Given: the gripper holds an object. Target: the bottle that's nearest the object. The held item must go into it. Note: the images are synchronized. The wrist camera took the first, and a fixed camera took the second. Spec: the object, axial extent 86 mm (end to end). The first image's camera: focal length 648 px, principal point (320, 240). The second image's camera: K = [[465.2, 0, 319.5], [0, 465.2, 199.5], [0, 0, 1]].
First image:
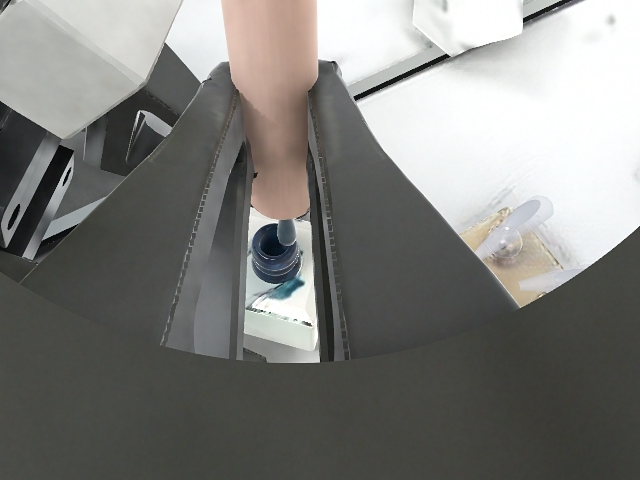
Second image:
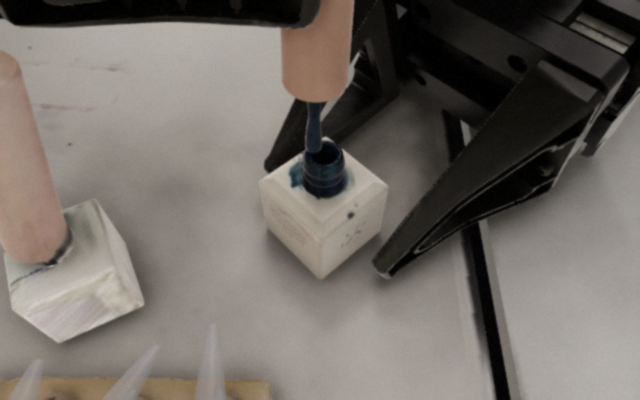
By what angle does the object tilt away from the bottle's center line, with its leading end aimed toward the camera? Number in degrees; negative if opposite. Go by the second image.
-1
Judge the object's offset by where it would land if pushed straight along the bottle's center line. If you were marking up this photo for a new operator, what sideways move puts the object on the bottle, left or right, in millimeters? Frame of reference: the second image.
Right, 3.0 mm
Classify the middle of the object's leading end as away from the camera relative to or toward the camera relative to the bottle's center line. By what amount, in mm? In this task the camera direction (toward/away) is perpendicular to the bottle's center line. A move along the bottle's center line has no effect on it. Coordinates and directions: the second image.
Toward, 2.3 mm
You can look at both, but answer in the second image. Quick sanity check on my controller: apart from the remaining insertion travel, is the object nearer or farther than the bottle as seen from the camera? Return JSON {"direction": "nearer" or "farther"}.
{"direction": "nearer"}
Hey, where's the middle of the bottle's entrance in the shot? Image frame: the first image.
(274, 241)
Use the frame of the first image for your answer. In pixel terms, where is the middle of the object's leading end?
(287, 240)
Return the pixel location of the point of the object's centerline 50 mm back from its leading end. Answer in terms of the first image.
(278, 117)
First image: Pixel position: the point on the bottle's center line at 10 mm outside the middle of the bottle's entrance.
(271, 224)
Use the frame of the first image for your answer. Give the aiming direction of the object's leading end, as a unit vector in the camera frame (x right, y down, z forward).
[-0.01, 0.44, 0.90]
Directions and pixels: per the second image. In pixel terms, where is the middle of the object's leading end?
(313, 149)
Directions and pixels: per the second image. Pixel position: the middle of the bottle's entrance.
(324, 153)
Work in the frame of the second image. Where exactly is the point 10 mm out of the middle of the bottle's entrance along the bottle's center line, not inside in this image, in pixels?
(324, 129)
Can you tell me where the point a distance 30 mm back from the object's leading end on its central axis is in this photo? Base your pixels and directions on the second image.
(315, 62)
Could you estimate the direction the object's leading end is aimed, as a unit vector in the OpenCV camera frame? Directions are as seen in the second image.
[-0.03, 0.57, 0.82]
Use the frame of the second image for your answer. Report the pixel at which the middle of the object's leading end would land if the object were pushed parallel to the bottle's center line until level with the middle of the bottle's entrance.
(313, 159)
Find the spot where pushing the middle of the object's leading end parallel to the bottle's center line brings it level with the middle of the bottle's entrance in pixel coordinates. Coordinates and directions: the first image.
(287, 246)
